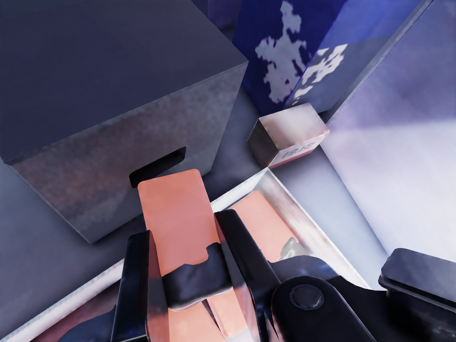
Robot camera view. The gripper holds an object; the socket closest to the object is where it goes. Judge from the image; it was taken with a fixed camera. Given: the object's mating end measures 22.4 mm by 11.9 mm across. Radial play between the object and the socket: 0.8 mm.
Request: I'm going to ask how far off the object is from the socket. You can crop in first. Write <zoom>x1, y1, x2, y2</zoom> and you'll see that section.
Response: <zoom>50, 92, 300, 342</zoom>
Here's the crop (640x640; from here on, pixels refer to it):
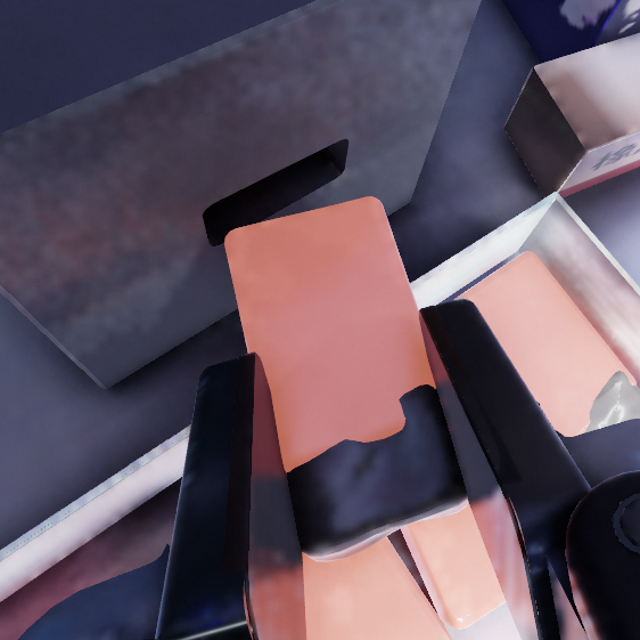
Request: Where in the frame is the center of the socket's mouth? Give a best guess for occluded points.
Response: (280, 190)
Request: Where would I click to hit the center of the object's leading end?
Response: (306, 225)
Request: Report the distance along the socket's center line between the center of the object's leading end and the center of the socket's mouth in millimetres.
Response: 7 mm
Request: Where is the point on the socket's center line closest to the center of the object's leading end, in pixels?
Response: (305, 224)
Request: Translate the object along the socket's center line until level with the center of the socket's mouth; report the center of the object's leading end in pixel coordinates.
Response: (281, 192)
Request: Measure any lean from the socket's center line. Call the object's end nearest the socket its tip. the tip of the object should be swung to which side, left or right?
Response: left
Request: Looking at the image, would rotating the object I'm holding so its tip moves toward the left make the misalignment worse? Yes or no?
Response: No
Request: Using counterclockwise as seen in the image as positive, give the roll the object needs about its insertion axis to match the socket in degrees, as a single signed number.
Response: -7.4
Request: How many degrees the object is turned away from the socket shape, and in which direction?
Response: 7.4° counterclockwise
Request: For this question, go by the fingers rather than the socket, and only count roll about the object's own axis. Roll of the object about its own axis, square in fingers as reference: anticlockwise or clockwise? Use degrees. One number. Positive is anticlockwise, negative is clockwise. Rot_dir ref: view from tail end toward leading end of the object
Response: -0.4
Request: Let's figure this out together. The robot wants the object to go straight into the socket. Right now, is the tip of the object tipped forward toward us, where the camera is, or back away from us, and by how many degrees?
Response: Back away from us, 10.7 degrees.
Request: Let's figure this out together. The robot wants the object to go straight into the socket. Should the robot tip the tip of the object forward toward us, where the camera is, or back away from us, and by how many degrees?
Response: Forward toward us, 10.7 degrees.
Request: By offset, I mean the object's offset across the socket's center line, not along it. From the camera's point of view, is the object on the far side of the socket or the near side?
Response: The far side
